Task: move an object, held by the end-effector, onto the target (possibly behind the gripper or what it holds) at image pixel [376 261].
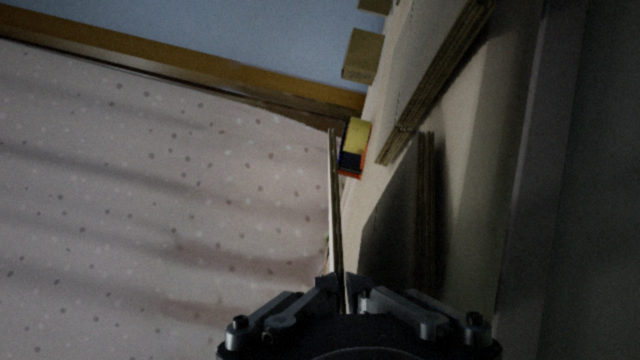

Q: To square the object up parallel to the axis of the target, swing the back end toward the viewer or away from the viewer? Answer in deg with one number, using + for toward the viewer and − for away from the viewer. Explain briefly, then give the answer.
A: If it were straight, the object would be seen about 83° from end-on
It's seen about 88° from end-on
Its back end leans 88 - 83 = 5° away from the viewer, so its leading end points toward the viewer
So: 5
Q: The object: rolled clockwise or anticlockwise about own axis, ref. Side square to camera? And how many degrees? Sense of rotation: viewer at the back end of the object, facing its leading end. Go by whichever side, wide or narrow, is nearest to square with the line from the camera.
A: anticlockwise, 22°
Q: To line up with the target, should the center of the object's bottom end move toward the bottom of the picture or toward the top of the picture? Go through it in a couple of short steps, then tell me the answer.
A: Leading end at (338, 270), target at (376, 261)
Gap along the axis ≈ 37.1 mm
Pushed straight on, it lands at (375, 279)
Its miss has a component of 18.2 px toward the bottom of the picture
Scale that way ≈ 1.03 px/mm
Offset = 18.2 / 1.03 = 17.7 mm
So: up
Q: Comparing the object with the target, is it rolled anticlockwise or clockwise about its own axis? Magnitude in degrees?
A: anticlockwise, 3°
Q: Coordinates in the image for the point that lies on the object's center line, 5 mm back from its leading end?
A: (333, 270)
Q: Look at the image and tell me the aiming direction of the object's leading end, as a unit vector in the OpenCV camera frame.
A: [1.00, -0.02, -0.01]
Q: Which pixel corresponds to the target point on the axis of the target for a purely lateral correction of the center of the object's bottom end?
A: (340, 252)
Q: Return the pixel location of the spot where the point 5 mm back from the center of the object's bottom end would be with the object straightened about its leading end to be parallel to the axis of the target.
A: (333, 269)
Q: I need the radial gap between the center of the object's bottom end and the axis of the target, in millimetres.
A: 20.2 mm
